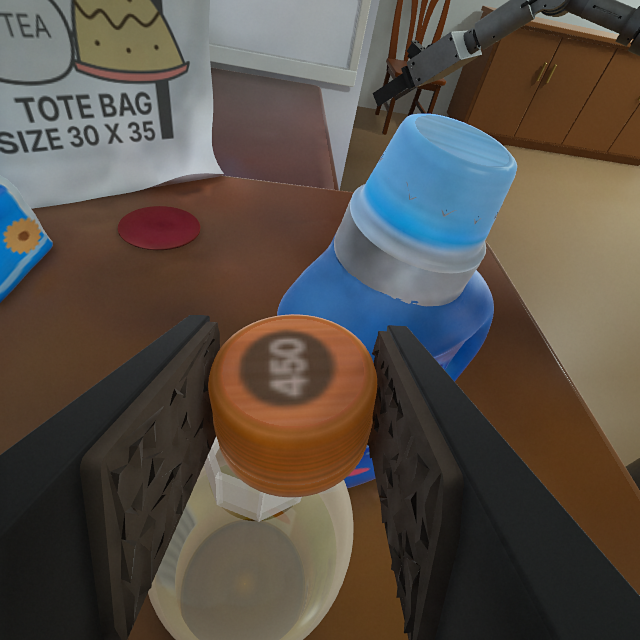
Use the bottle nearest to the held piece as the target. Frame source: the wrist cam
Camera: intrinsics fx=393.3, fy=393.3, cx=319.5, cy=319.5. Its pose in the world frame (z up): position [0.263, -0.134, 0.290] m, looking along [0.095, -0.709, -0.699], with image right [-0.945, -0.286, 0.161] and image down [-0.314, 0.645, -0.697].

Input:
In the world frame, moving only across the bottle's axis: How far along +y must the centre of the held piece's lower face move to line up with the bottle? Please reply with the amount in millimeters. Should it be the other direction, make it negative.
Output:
2.0
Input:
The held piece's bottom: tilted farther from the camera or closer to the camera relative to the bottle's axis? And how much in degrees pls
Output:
closer, 2°
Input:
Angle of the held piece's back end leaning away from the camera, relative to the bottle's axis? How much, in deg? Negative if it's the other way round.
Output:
2
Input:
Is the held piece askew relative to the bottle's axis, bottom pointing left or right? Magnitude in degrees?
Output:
right, 7°
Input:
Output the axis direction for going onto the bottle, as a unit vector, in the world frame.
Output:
[0.00, 0.00, -1.00]
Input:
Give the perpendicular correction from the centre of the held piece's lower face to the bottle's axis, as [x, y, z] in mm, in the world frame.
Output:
[5.9, 2.0, 0.0]
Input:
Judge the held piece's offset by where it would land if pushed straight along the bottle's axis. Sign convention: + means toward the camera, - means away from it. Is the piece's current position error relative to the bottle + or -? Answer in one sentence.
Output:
The error is -.
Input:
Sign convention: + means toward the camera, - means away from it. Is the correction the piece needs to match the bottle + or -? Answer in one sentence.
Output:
The correction is +.
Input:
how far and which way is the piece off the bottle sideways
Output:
6.2 mm right
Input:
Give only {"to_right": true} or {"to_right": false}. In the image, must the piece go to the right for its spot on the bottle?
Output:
{"to_right": false}
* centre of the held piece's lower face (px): (294, 423)
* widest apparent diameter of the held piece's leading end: 150 px
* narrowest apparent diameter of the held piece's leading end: 131 px
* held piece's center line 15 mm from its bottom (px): (293, 378)
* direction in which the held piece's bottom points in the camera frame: [-0.04, 0.74, 0.67]
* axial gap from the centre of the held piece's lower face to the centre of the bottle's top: 5.1 mm
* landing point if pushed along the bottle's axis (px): (291, 435)
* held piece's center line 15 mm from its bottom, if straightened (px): (303, 382)
